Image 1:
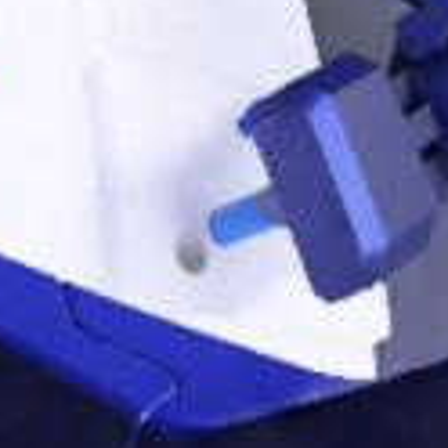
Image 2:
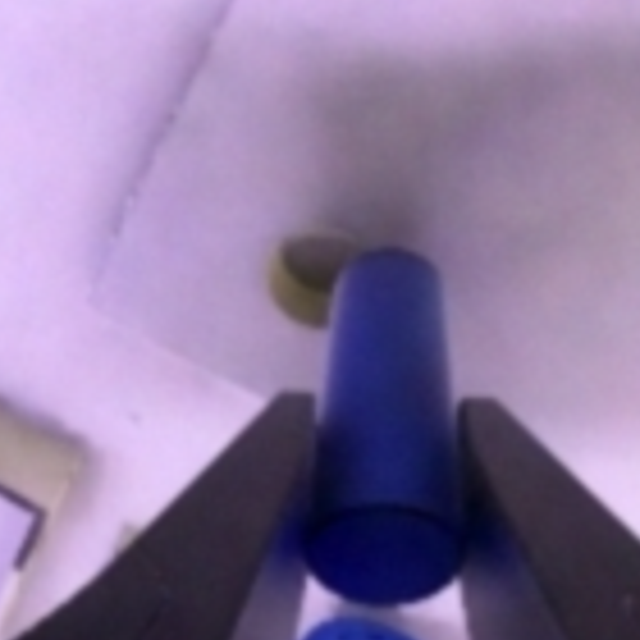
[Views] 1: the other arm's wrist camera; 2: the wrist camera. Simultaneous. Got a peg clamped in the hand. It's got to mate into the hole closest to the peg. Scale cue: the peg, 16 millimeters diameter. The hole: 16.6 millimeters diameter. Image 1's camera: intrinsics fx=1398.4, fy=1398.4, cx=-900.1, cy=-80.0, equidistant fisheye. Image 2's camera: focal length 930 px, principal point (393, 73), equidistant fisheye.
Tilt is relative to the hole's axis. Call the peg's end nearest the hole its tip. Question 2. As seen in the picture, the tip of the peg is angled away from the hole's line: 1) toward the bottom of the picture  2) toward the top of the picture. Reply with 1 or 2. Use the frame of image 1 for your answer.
2

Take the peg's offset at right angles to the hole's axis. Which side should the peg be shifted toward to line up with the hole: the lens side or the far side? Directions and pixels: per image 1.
the lens side

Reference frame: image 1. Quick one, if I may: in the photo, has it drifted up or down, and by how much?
Up, 1.8 mm
